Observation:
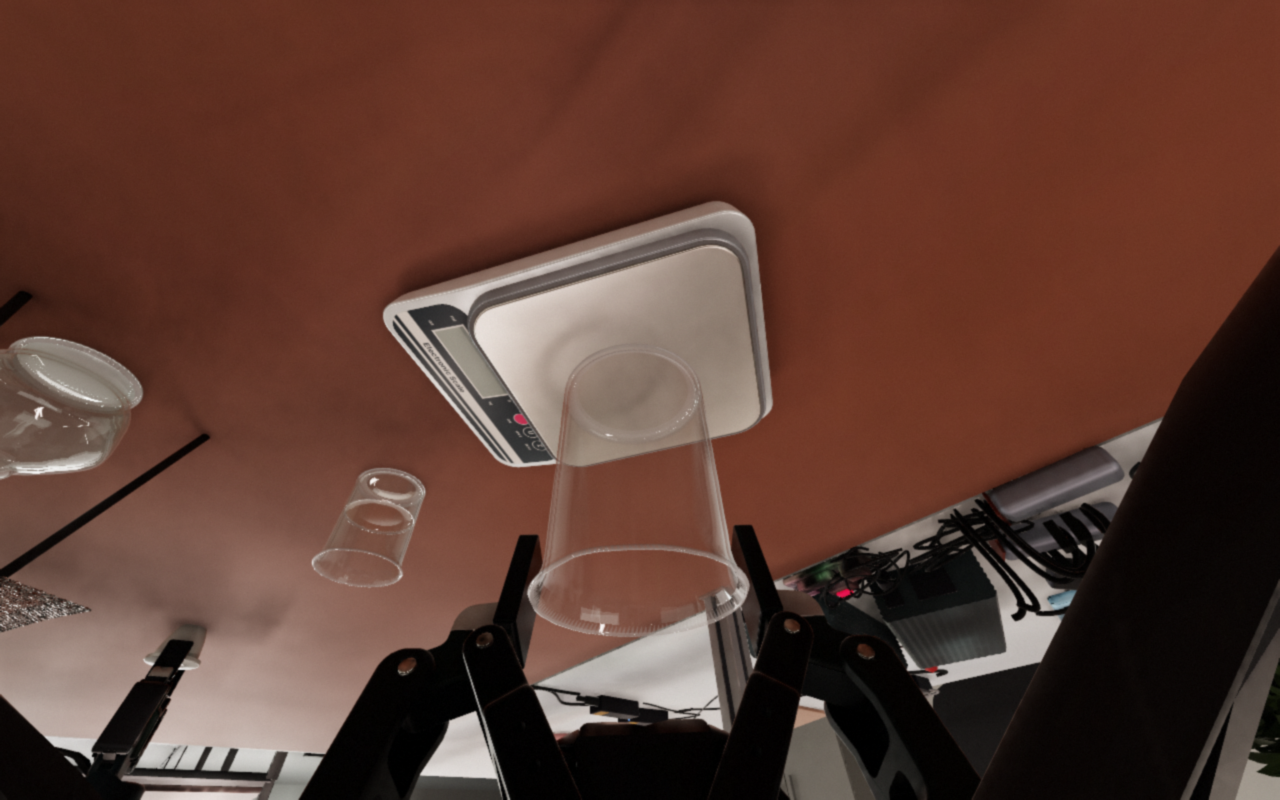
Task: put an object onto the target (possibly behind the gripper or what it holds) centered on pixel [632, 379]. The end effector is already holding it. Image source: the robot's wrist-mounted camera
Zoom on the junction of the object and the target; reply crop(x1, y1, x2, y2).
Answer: crop(200, 0, 920, 720)
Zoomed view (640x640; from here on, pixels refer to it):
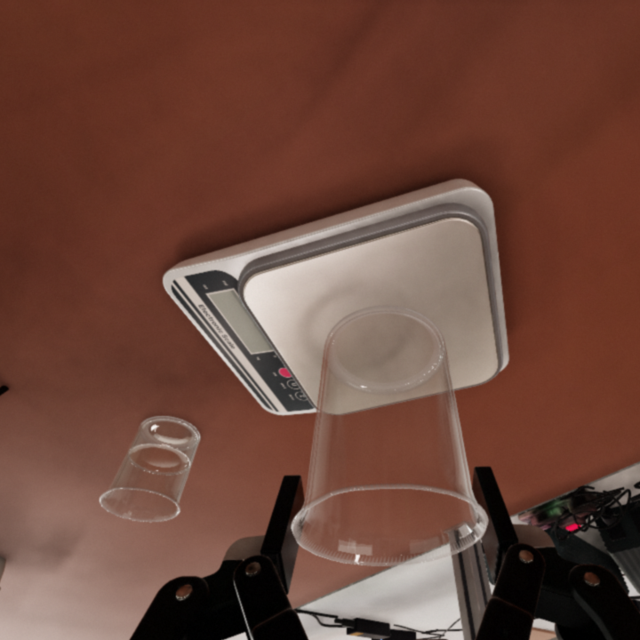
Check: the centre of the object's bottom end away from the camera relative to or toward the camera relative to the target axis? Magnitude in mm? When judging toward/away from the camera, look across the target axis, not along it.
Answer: toward, 16.4 mm
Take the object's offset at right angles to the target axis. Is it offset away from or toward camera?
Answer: Toward
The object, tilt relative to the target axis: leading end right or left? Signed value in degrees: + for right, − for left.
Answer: +1
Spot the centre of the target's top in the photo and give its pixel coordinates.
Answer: (384, 336)
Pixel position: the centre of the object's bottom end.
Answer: (385, 350)
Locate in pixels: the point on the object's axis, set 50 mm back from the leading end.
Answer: (387, 426)
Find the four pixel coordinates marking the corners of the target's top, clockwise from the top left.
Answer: (229, 280), (479, 208), (502, 379), (323, 419)
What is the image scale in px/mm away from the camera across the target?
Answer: 1.2
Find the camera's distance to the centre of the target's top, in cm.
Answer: 25.4 cm
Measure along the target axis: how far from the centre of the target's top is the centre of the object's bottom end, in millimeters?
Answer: 30.1 mm
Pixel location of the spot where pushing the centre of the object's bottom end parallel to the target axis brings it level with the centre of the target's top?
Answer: (382, 316)
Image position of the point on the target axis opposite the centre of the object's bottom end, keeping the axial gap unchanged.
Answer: (386, 371)
